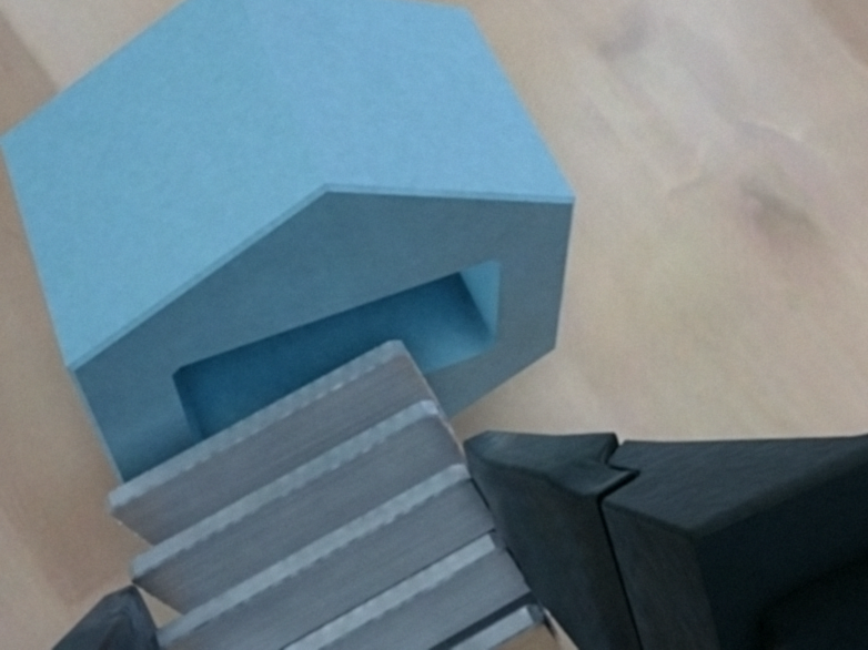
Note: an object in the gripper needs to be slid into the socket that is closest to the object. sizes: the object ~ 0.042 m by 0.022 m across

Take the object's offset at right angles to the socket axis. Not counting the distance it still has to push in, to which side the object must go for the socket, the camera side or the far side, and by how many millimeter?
To the camera side, 9.1 mm.

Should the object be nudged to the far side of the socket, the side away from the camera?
No

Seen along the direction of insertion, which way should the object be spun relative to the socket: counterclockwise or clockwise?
It should be spun clockwise.

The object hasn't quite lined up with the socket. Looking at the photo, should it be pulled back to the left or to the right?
It should be pulled back to the right.

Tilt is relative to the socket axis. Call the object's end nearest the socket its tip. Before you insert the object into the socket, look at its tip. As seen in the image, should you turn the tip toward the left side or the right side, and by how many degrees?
The right side, 2.1 degrees

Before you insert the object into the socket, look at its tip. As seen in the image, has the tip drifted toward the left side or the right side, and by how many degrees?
The left side, 2.1 degrees

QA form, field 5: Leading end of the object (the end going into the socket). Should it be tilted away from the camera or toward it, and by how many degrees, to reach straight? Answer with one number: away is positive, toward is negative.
-1.8°

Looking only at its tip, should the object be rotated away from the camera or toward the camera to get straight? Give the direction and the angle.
Toward the camera, 1.8°

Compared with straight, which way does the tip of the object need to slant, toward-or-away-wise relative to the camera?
Toward the camera
